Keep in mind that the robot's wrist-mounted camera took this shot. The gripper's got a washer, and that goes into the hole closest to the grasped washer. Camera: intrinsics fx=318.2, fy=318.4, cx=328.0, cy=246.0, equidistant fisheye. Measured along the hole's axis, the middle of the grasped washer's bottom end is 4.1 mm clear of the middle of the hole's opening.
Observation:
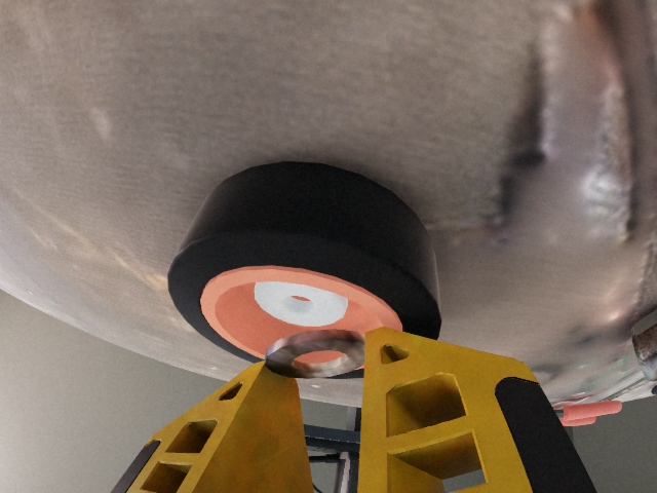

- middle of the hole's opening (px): (298, 335)
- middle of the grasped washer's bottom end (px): (319, 353)
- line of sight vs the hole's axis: 66°
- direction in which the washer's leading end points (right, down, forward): [-0.12, -0.75, 0.65]
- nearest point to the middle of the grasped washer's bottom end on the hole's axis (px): (295, 350)
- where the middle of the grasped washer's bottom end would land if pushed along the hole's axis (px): (321, 338)
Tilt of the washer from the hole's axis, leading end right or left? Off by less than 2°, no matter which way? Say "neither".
left
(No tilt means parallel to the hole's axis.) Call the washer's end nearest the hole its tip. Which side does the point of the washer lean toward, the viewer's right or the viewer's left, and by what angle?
The viewer's left, 13°
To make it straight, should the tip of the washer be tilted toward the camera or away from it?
The tip should be tilted 2° toward the camera.
